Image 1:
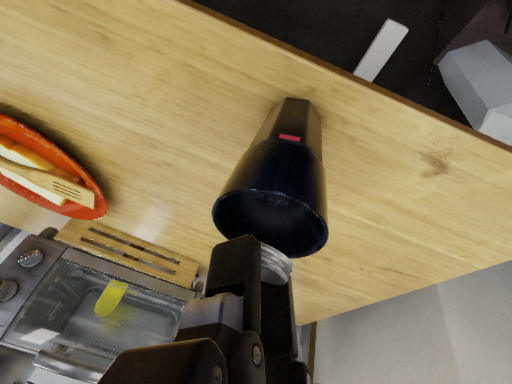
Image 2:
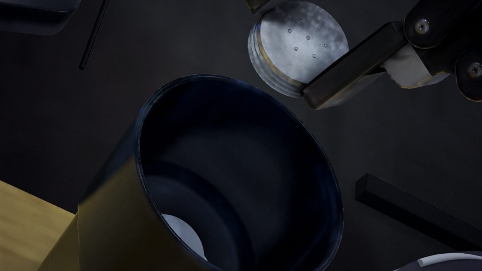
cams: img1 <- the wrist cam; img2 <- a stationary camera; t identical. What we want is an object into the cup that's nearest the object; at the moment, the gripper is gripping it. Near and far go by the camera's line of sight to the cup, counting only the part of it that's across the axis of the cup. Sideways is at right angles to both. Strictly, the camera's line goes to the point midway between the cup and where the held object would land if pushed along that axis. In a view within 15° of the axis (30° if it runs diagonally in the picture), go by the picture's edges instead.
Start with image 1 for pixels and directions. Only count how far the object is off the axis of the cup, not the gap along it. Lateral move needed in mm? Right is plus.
-0.7 mm

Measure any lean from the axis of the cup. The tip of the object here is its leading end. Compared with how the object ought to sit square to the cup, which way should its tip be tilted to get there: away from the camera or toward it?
Away from the camera

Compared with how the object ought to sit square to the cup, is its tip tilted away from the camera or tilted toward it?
Toward it

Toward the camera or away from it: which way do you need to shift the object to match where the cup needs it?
Away
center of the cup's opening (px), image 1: [267, 229]
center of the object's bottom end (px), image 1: [262, 253]
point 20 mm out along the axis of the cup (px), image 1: [260, 257]
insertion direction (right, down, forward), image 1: [0.23, -0.73, 0.64]
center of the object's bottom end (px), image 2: [293, 54]
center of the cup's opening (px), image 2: [244, 175]
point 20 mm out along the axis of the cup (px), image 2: [279, 143]
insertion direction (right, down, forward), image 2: [-0.52, 0.51, 0.68]
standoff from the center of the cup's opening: 30.7 mm
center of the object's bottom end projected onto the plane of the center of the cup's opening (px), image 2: [241, 107]
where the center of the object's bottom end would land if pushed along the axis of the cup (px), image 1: [274, 205]
